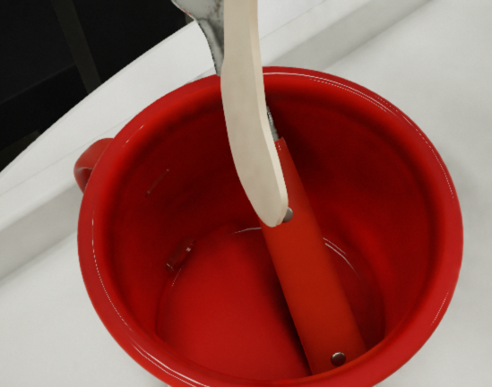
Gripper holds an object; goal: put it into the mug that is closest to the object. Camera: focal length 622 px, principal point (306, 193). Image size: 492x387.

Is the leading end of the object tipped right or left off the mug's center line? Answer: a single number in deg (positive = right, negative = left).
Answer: -1
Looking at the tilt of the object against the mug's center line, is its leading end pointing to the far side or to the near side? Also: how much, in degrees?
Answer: Near side, 1 deg
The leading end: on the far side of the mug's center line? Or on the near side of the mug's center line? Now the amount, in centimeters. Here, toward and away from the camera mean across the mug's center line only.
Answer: Far side, 0.18 cm
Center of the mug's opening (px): (277, 209)
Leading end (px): (251, 196)
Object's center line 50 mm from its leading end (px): (247, 39)
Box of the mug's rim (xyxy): [100, 78, 447, 385]
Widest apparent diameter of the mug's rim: 348 px
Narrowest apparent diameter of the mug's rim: 305 px
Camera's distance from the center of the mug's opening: 14.9 cm
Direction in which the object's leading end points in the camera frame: [-0.06, 0.53, 0.84]
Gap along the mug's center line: 0.34 cm
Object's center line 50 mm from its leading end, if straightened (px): (243, 44)
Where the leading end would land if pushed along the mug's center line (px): (251, 203)
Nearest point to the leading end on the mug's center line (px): (277, 202)
